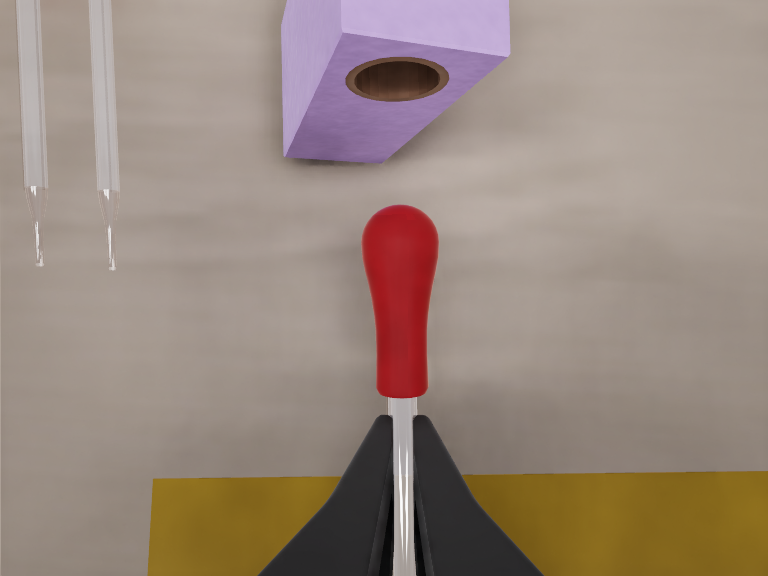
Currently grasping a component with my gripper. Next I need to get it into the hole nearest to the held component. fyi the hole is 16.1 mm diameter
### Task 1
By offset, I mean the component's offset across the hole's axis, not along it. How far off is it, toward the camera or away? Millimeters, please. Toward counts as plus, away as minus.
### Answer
-4.7 mm
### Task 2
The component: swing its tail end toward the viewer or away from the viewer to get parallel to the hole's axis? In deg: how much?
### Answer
toward, 7 degrees
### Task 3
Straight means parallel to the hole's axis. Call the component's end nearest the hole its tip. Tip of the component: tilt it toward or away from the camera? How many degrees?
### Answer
Away, 7°
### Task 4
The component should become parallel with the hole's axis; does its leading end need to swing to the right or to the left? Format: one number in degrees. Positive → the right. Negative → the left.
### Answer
0
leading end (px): (399, 204)
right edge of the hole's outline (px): (440, 79)
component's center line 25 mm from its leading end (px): (401, 329)
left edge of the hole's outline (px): (354, 83)
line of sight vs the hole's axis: 67 degrees
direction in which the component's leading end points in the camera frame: [-0.02, -1.00, -0.10]
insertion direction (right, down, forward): [-0.02, -1.00, 0.02]
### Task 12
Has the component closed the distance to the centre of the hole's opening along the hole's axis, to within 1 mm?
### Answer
no
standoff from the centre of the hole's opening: 22.3 mm
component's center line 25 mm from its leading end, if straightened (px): (402, 331)
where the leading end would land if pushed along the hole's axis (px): (396, 91)
